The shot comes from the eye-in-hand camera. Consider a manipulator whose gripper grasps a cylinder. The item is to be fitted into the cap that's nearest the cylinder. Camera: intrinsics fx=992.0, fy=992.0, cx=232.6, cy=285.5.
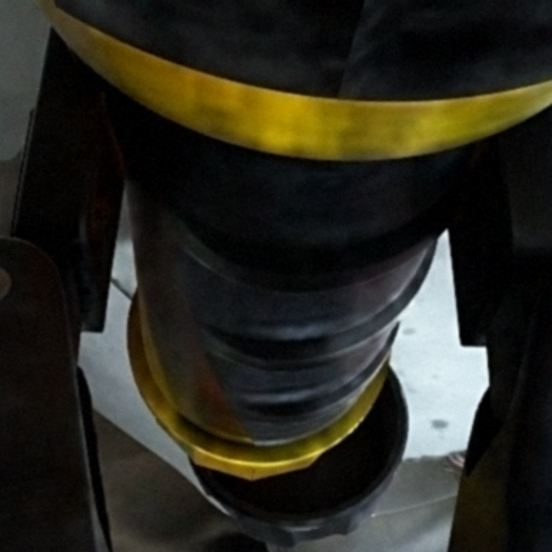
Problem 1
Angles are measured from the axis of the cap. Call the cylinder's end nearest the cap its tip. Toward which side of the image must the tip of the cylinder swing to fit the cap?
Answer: Right
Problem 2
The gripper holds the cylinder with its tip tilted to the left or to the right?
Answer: The tip is tilted to the left.
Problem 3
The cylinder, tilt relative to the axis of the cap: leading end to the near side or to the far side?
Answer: far side
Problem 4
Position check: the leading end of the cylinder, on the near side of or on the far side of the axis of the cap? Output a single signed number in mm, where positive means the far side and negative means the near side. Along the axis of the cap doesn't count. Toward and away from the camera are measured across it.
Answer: 1.1
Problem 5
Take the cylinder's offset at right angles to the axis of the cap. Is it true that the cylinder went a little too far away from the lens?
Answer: Yes
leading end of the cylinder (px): (253, 372)
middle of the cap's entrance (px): (294, 414)
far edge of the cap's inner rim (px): (286, 324)
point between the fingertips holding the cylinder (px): (296, 21)
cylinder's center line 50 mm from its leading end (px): (267, 282)
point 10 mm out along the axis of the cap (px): (293, 395)
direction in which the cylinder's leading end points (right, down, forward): [-0.03, 0.38, 0.92]
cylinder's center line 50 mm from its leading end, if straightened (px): (238, 237)
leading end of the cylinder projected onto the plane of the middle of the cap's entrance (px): (257, 412)
